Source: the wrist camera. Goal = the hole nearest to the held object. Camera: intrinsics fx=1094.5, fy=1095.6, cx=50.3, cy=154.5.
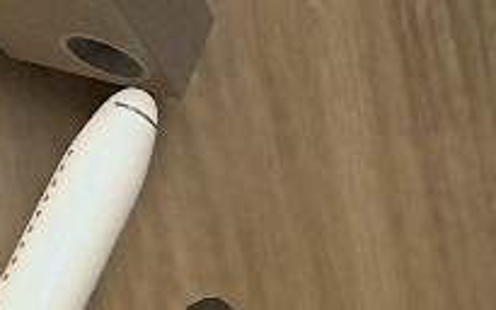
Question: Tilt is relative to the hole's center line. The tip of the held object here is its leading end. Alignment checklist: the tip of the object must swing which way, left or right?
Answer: left
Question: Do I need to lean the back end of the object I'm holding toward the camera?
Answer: No.
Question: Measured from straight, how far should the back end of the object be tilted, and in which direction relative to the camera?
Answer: 5°, away from the camera
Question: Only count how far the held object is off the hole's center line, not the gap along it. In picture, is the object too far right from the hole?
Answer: Yes
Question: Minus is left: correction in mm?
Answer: -9.2 mm
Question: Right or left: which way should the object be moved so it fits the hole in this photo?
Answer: left
